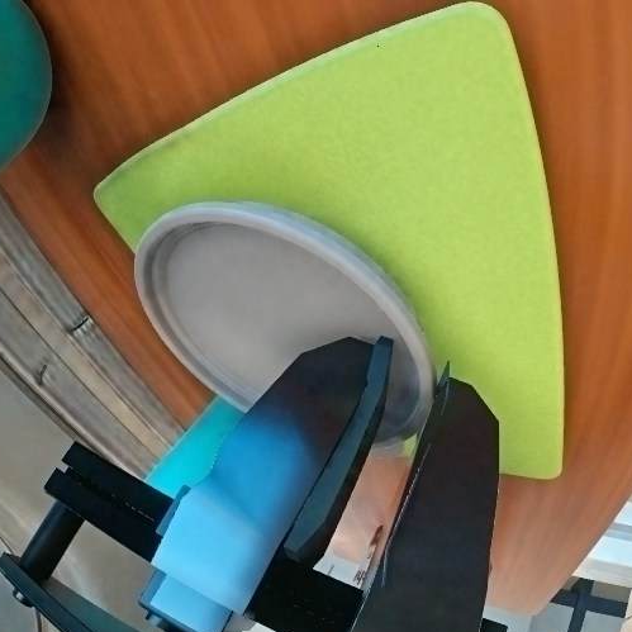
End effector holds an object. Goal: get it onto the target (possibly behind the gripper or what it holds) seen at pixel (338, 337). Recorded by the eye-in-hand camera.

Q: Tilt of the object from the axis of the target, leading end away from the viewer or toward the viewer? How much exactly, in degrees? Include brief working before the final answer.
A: If it were straight, the object would be seen about 58° from end-on
It's seen about 57° from end-on
Its tail end leans 58 - 57 = 1° toward the viewer, so its leading end points away from the viewer
Answer: Away, 1°
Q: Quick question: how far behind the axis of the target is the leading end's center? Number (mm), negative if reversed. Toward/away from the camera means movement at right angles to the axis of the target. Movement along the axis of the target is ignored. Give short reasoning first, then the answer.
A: Leading end at (284, 329), target at (338, 337)
Gap along the axis ≈ 9.1 mm
Pushed straight on, it lands at (304, 299)
Its miss has a component of 15.4 px toward the viewer
Scale that way ≈ 2.69 px/mm
Offset = 15.4 / 2.69 = 5.7 mm
Answer: -5.7
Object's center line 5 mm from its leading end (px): (272, 347)
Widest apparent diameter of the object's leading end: 300 px
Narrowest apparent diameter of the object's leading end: 173 px
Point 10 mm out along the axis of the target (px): (319, 371)
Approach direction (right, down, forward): [0.44, -0.75, 0.49]
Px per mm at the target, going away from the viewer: 2.6
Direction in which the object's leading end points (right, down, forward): [0.44, -0.74, 0.51]
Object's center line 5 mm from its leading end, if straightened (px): (272, 347)
